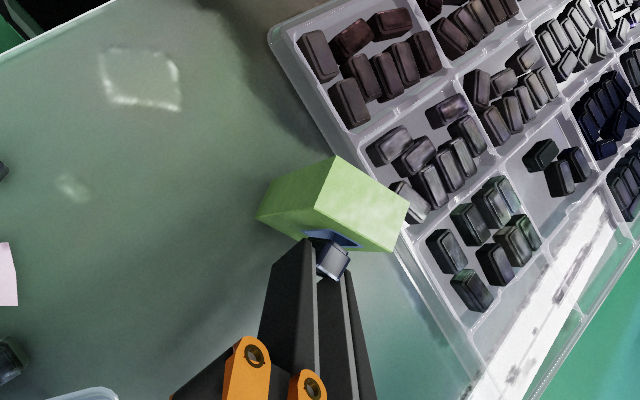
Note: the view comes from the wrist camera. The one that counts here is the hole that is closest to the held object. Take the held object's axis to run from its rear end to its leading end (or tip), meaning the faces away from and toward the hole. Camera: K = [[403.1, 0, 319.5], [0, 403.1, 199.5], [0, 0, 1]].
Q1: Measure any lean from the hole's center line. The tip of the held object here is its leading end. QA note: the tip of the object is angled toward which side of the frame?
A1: Right
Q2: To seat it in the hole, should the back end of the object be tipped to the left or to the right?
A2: right
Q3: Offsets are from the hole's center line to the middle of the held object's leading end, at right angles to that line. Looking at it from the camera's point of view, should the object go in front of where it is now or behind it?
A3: behind
